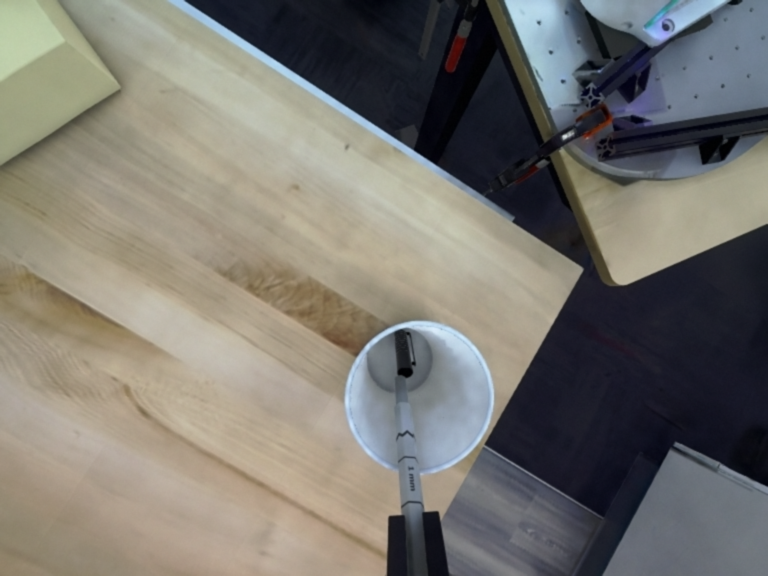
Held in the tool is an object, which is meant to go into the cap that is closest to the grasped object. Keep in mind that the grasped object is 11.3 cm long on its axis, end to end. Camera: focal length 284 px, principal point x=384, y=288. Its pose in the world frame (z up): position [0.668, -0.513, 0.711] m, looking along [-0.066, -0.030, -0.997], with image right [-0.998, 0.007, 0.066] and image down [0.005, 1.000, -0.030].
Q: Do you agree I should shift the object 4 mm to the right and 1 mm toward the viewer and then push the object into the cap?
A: Not yet. Tilt the object's tail end 7° away from the viewer, pivoting on its leading end. Then make that move, and push it straight in.
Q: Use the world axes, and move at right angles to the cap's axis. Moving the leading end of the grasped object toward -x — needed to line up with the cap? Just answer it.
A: yes
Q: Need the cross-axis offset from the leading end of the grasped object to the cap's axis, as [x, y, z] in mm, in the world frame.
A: [-4.3, -1.4, 1.0]
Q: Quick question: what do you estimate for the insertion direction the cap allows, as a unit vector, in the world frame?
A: [-0.03, -0.53, -0.85]
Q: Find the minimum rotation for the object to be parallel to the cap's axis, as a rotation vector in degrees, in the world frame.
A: [-7, -1, 1]
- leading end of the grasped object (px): x=400, y=379
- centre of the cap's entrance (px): x=405, y=372
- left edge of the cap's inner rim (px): x=398, y=373
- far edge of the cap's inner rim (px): x=405, y=377
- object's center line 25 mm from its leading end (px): x=402, y=406
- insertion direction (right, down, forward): [-0.03, -0.51, 0.86]
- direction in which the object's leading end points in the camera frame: [-0.02, -0.40, 0.91]
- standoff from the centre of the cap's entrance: 5 mm
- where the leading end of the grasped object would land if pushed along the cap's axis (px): x=399, y=374
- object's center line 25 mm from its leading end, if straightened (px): x=402, y=408
